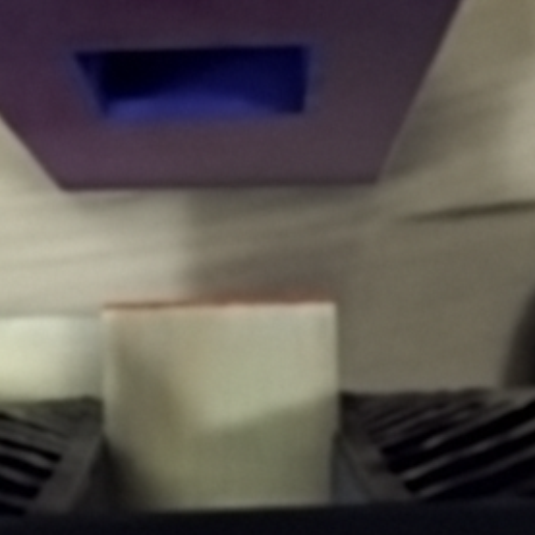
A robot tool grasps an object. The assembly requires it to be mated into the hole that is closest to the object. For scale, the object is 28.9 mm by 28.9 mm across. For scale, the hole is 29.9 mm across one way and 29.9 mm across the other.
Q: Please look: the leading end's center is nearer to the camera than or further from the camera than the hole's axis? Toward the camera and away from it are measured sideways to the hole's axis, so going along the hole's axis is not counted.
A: further
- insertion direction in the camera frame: [-0.01, -0.99, 0.11]

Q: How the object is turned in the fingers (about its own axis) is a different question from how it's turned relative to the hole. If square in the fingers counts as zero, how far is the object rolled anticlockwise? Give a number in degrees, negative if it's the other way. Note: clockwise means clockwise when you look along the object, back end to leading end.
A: -1
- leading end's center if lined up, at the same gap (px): (201, 307)
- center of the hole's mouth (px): (198, 85)
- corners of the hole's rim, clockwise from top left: (71, 51), (312, 44), (303, 114), (105, 119)
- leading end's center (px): (218, 310)

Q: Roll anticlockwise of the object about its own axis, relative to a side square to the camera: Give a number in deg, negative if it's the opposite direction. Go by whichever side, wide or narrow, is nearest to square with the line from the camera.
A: 0
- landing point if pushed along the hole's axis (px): (215, 92)

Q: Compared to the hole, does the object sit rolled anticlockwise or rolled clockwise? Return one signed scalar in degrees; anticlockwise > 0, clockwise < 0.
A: -2
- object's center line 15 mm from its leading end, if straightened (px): (220, 420)
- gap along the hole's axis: 31 mm
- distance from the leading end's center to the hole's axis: 4 mm
